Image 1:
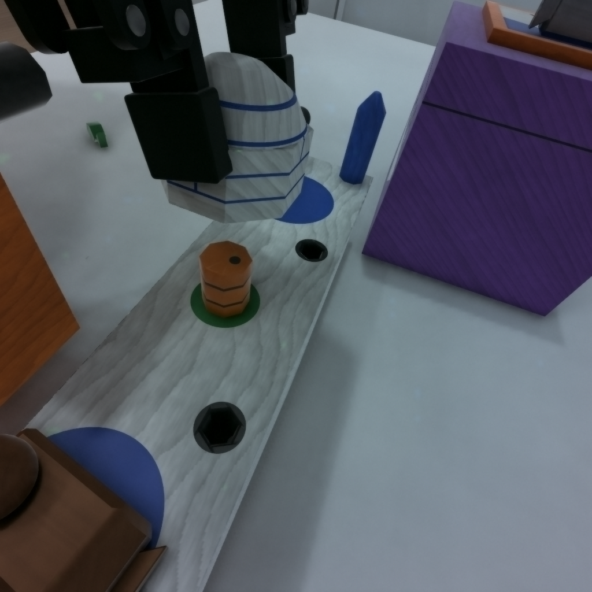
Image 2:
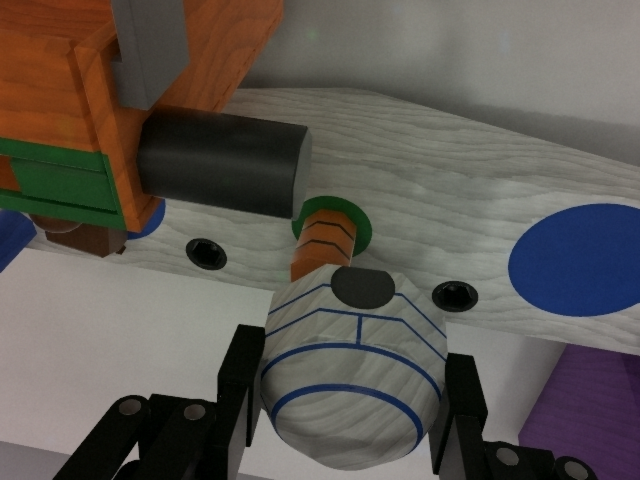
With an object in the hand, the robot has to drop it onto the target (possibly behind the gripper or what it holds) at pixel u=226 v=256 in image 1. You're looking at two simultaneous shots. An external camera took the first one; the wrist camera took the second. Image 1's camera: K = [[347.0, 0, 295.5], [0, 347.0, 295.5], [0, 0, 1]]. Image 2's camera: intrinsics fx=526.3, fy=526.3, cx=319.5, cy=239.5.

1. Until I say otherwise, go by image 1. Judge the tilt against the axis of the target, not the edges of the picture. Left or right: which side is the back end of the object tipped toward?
Right
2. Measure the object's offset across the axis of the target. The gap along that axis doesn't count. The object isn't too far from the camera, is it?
Yes, it is.
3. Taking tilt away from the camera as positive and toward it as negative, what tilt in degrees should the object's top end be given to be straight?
-3°
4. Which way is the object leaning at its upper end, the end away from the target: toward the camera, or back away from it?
Back away from it
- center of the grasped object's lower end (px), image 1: (231, 183)
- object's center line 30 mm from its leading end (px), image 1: (237, 64)
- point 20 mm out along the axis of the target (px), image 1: (226, 201)
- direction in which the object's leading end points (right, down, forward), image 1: [-0.18, 0.68, 0.71]
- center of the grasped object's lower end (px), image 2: (354, 326)
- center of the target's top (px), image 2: (317, 279)
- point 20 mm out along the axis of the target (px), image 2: (301, 338)
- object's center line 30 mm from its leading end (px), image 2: (343, 450)
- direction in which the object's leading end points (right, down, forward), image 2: [0.12, -0.65, 0.75]
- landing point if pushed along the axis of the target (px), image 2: (363, 274)
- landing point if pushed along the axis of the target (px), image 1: (230, 230)
